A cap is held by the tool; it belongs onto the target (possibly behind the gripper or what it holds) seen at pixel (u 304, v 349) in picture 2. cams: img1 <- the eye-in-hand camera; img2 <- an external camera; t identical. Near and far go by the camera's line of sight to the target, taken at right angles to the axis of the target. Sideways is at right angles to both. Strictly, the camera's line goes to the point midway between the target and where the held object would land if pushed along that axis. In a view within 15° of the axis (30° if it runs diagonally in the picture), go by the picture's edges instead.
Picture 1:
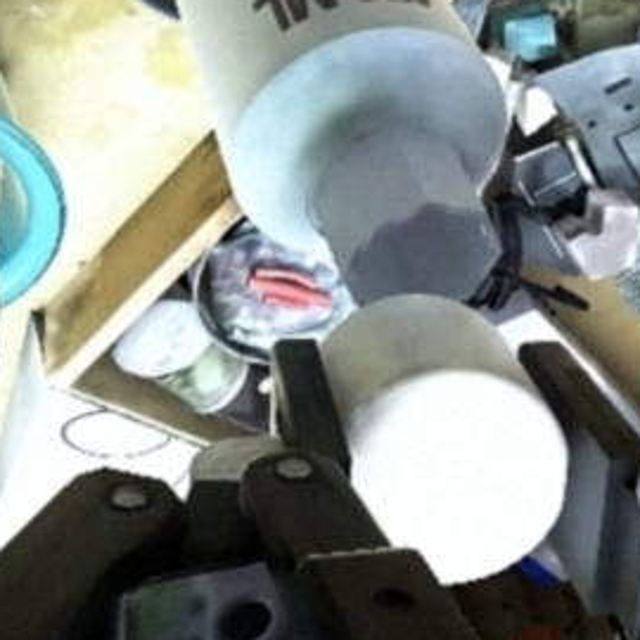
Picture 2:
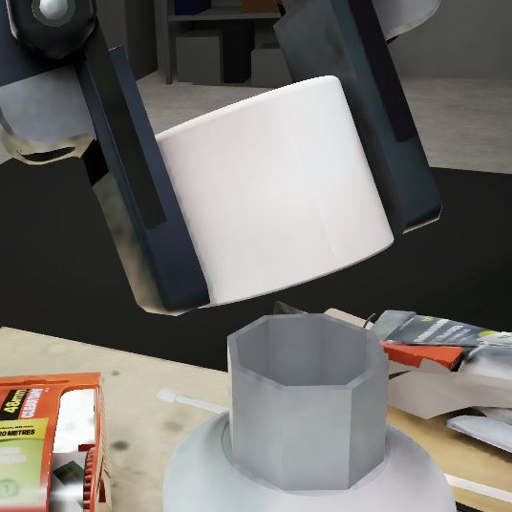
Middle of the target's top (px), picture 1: [422, 265]
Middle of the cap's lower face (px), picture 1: [410, 391]
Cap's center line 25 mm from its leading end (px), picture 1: [447, 479]
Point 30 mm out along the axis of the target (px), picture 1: [489, 412]
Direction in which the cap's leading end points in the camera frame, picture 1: [0.00, -0.29, 0.96]
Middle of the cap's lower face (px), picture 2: [285, 273]
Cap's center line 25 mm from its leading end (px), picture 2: [231, 117]
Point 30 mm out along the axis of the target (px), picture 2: [305, 182]
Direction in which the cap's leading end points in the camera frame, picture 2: [0.33, 0.95, 0.00]
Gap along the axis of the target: 19 mm
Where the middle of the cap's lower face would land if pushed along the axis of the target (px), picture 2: [285, 380]
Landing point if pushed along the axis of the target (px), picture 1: [374, 302]
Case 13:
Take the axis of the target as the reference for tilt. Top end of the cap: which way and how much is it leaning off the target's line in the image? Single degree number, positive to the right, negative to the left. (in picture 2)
-18°
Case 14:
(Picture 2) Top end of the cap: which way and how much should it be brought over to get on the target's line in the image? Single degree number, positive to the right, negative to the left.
18°
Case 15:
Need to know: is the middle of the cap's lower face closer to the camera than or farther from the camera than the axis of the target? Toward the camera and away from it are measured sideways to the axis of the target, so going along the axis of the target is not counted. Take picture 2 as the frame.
Closer
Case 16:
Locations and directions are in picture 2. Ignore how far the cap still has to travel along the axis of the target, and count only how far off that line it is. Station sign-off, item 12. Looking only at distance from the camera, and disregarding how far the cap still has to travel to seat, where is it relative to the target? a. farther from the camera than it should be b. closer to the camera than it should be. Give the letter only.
b
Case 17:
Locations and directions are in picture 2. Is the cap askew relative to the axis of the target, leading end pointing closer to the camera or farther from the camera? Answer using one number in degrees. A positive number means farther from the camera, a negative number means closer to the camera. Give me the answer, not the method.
-18
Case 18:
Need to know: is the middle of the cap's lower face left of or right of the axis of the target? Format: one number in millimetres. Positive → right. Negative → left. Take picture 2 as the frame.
-3
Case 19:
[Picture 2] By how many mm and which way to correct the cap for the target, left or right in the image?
3 mm right
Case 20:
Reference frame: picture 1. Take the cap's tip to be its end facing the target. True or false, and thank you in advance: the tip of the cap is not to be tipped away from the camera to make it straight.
True
